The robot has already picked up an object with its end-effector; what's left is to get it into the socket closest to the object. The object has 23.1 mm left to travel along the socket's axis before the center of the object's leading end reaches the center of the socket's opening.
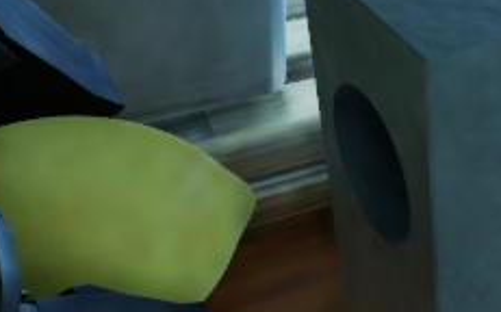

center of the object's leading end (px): (253, 196)
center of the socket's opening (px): (370, 166)
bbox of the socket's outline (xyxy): [333, 83, 410, 246]
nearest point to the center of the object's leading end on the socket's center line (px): (256, 205)
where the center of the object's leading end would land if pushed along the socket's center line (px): (366, 158)
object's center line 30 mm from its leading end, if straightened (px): (83, 253)

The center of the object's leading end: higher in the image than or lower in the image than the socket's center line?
higher

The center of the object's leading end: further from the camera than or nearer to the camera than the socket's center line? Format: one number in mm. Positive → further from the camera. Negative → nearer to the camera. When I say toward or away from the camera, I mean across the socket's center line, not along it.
0.5

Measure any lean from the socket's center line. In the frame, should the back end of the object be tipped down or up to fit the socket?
down

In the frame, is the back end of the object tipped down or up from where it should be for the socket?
up

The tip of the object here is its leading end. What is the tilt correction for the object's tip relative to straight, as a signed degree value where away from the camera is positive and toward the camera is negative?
-11.1°
